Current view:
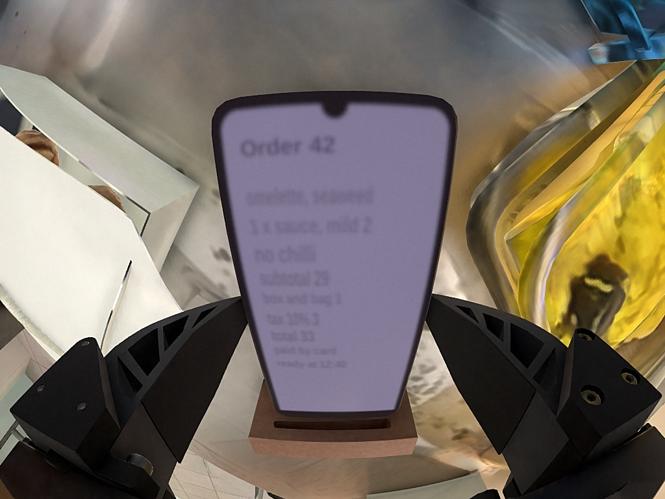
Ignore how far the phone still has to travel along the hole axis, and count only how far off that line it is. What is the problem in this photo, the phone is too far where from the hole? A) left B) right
B
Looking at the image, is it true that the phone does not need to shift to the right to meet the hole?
Yes
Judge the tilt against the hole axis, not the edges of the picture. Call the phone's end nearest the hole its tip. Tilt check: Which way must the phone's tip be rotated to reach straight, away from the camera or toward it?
The tip must be rotated 9° toward the camera.
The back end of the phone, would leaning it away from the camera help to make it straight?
Yes
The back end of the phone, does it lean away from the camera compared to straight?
No
